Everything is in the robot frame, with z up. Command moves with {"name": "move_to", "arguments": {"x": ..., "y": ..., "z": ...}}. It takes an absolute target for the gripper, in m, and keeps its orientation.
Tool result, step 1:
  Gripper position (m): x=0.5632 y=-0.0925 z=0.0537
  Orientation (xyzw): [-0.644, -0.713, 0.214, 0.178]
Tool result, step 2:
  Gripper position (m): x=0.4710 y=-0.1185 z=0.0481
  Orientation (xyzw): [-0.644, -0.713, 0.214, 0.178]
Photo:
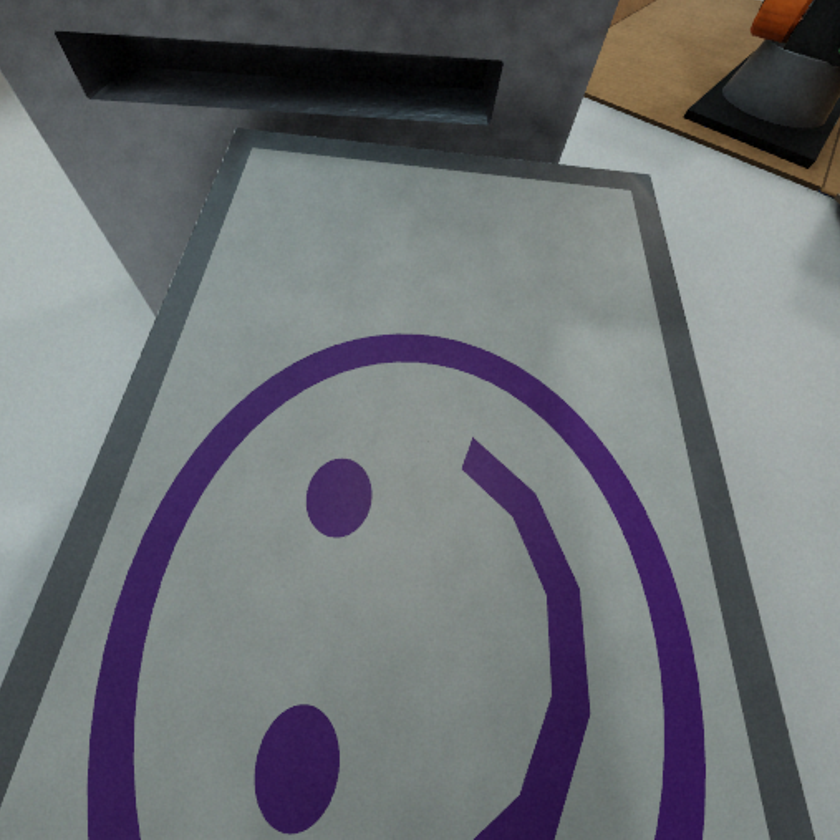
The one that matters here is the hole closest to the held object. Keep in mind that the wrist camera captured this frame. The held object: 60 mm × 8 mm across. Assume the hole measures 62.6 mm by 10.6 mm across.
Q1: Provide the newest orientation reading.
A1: [-0.644, -0.713, 0.214, 0.178]

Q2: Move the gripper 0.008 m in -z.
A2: {"name": "move_to", "arguments": {"x": 0.4710, "y": -0.1185, "z": 0.0401}}
